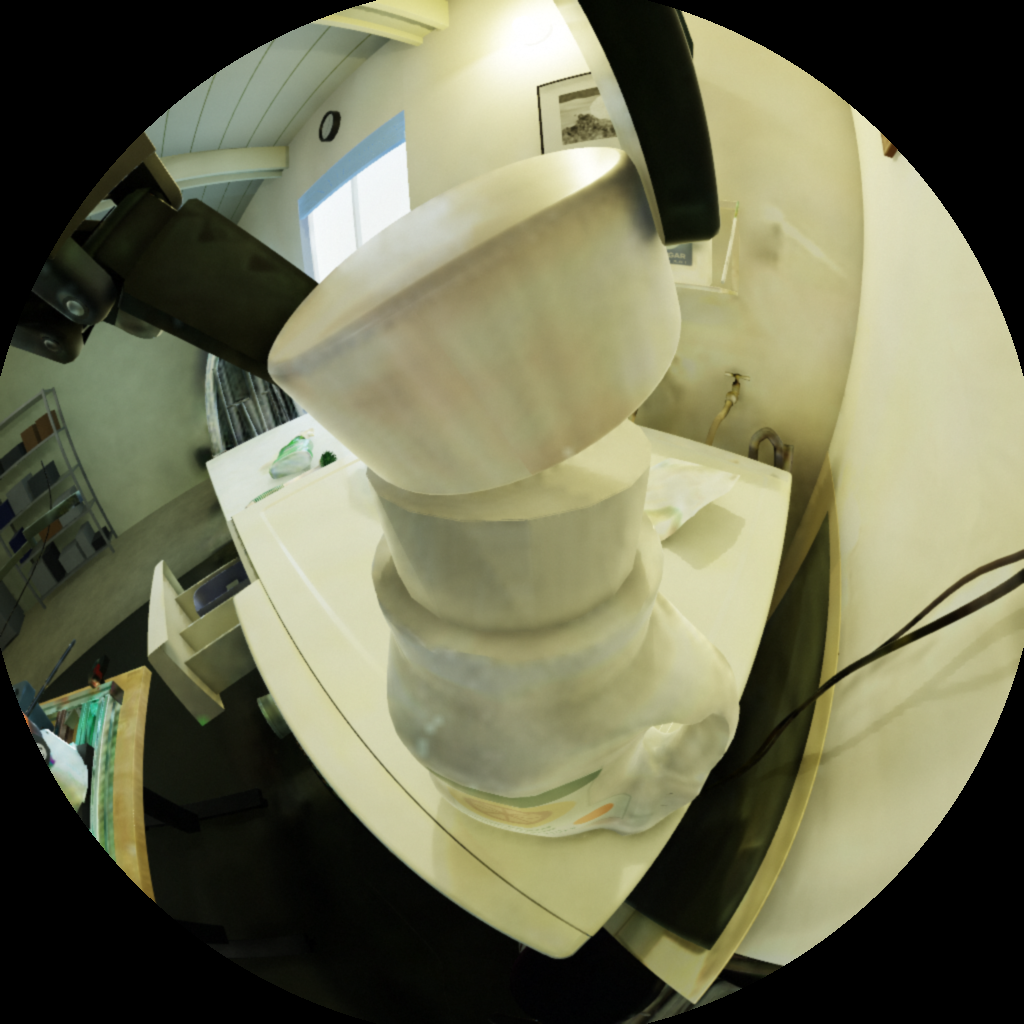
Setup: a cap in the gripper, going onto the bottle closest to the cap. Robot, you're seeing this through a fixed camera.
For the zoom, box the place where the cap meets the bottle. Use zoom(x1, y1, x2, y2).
zoom(180, 130, 670, 620)
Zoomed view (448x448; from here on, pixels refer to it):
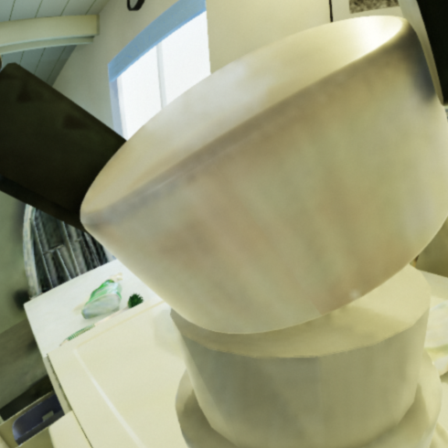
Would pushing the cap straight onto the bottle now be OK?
Not yet. Swing the cap's tail end 22 deg to the right and 25 deg further from the camera, pivoting on its leading end. Then push it straight on.
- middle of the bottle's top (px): (299, 280)
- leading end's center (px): (295, 199)
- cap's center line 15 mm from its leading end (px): (257, 137)
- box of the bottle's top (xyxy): [171, 243, 431, 357]
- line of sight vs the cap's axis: 59 deg
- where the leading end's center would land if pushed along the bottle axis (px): (301, 279)
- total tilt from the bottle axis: 32 deg
